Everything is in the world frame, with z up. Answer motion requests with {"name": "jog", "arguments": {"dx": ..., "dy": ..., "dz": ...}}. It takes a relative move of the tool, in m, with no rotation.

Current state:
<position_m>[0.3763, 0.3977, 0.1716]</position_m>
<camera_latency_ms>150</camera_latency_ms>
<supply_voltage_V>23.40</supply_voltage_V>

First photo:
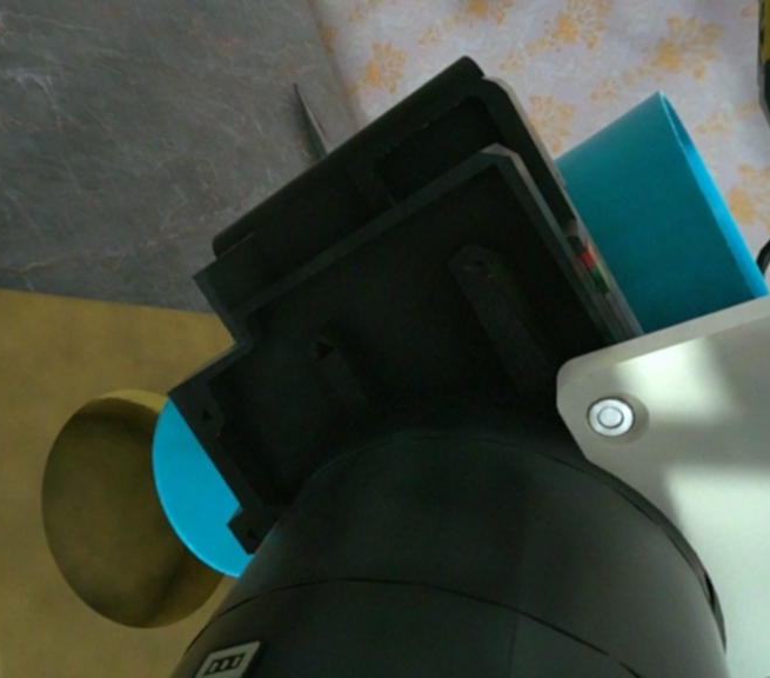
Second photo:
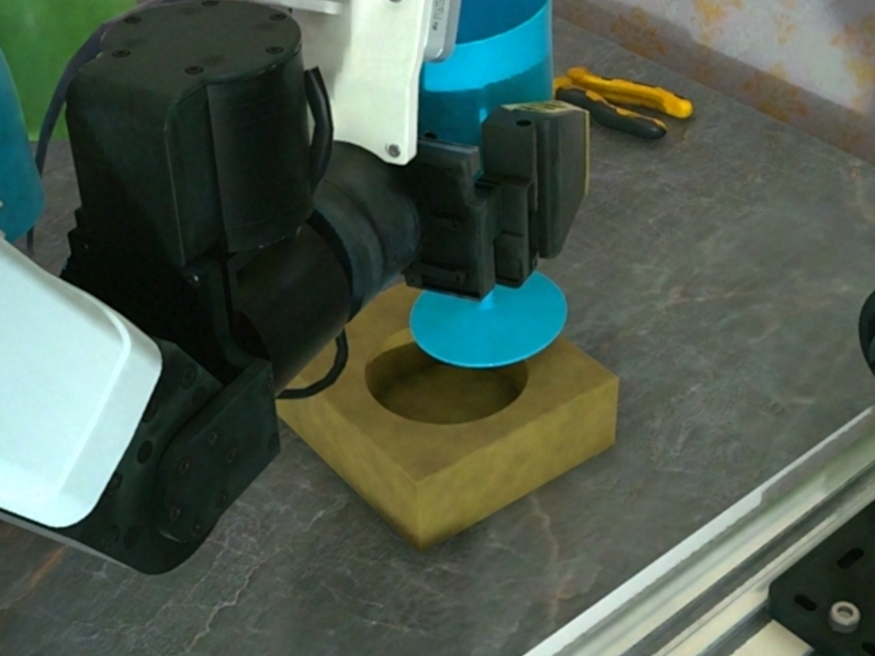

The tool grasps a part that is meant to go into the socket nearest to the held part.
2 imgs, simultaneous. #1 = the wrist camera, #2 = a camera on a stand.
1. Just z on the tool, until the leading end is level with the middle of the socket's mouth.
{"name": "jog", "arguments": {"dx": 0.0000, "dy": 0.0000, "dz": -0.0182}}
